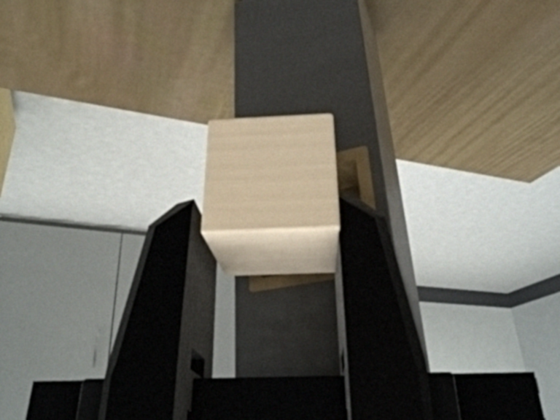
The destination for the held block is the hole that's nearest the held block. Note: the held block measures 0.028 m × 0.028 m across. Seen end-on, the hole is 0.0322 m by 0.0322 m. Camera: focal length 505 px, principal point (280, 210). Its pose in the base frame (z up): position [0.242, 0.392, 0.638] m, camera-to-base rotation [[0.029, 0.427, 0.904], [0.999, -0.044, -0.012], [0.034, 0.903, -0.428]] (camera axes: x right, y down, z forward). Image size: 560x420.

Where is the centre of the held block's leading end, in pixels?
(280, 223)
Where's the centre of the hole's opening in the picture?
(308, 217)
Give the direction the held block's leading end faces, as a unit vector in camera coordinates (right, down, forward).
[0.08, 0.43, 0.90]
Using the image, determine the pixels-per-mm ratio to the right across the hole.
3.2
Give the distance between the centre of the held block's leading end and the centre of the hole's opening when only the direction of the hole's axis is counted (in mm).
18.3
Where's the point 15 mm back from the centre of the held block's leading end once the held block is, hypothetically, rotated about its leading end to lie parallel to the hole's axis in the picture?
(256, 200)
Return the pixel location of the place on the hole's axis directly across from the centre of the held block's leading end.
(286, 192)
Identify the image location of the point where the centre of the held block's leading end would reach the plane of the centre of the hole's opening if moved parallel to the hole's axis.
(303, 246)
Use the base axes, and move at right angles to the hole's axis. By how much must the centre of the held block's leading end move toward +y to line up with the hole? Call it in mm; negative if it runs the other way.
+2.0
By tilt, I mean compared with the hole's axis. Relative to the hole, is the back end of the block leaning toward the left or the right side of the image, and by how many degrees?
Toward the right side, 17.6 degrees
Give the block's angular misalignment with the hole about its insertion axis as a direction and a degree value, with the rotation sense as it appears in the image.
clockwise 2.0 deg
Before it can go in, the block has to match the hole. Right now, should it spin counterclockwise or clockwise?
counterclockwise
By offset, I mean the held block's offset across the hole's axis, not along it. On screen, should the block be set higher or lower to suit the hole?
higher
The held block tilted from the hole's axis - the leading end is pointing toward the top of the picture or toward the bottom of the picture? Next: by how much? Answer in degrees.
0.9 degrees down
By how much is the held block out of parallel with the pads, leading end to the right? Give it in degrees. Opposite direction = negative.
+0.2
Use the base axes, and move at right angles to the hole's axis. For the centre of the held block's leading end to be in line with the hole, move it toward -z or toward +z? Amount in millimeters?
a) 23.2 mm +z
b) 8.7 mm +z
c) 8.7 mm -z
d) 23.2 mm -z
c
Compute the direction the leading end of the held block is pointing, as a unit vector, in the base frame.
[1.00, 0.05, 0.00]
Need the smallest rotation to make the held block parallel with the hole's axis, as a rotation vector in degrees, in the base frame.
[0, 0, 18]
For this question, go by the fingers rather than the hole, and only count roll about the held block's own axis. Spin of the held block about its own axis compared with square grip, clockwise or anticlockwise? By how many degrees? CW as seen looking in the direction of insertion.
0.1 degrees clockwise
